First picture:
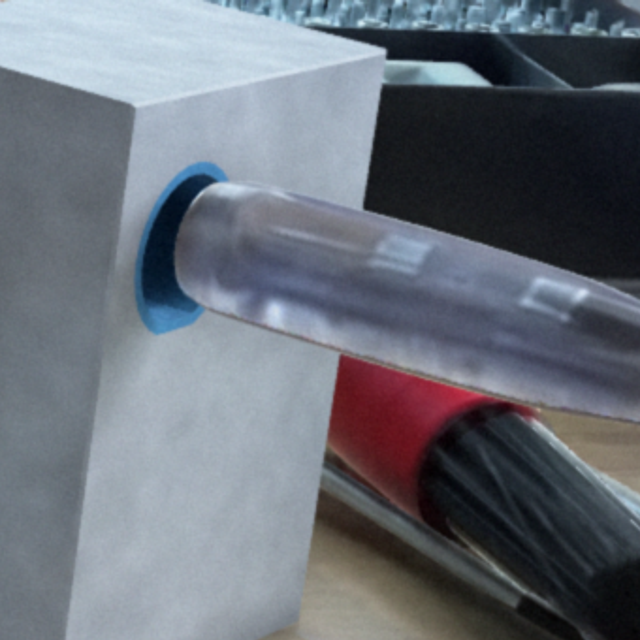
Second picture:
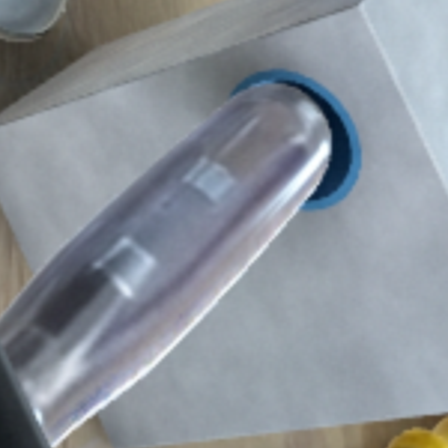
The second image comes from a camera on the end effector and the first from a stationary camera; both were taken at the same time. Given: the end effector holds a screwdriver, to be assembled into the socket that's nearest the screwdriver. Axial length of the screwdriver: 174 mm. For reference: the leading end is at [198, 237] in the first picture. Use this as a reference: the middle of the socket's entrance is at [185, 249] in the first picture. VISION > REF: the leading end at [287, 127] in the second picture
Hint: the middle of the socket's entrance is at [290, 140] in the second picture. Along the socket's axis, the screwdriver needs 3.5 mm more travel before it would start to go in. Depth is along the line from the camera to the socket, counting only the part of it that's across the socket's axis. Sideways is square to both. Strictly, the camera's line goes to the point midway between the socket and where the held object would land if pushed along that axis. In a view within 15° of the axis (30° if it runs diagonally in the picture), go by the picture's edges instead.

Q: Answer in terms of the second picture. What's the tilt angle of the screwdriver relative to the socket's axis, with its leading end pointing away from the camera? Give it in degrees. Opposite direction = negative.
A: 1
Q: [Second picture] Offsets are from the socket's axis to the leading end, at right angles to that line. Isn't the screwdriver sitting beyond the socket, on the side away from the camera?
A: No
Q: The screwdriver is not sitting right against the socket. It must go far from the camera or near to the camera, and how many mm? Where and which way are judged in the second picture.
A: Far from the camera, by 4.0 mm.
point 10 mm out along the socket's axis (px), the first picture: [252, 270]
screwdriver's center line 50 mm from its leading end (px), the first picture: [553, 342]
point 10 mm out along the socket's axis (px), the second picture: [261, 170]
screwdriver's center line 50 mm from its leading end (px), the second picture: [105, 306]
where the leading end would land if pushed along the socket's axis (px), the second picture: [297, 117]
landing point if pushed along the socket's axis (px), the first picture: [175, 230]
